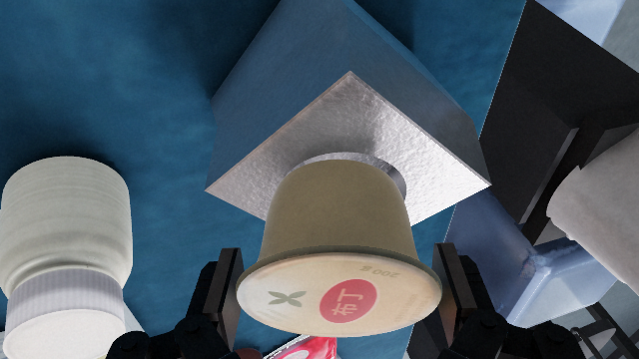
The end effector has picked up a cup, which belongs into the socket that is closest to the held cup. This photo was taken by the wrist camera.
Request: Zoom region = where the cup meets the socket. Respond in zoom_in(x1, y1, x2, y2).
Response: zoom_in(210, 19, 550, 359)
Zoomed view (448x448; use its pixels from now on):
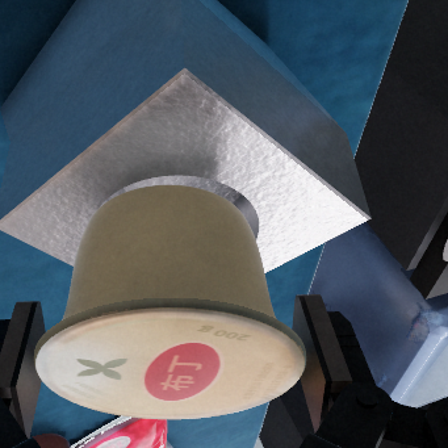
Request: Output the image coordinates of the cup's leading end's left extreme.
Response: (88, 234)
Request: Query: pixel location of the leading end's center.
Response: (167, 232)
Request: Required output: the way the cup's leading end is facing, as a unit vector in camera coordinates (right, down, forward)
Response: [0.01, -0.79, 0.61]
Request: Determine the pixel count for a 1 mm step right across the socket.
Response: 2.6
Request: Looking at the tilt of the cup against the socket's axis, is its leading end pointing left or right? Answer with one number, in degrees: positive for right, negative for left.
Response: 0
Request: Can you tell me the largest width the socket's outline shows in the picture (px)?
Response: 167 px
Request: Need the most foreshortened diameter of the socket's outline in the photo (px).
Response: 103 px
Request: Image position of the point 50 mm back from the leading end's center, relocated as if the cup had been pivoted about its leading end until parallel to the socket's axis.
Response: (170, 370)
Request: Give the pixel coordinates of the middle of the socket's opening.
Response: (175, 232)
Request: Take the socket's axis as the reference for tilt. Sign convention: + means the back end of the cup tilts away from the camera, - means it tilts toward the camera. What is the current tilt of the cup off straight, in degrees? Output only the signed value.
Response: +2
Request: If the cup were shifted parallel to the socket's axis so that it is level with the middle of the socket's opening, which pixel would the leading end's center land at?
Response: (166, 196)
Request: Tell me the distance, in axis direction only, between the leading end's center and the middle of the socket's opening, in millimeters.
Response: 16 mm
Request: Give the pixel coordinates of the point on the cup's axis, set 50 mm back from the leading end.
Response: (169, 373)
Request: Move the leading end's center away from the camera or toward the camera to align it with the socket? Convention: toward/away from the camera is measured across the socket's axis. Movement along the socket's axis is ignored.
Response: away
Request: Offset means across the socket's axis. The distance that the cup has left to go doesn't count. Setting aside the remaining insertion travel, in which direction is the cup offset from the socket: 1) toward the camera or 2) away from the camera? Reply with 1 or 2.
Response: 1
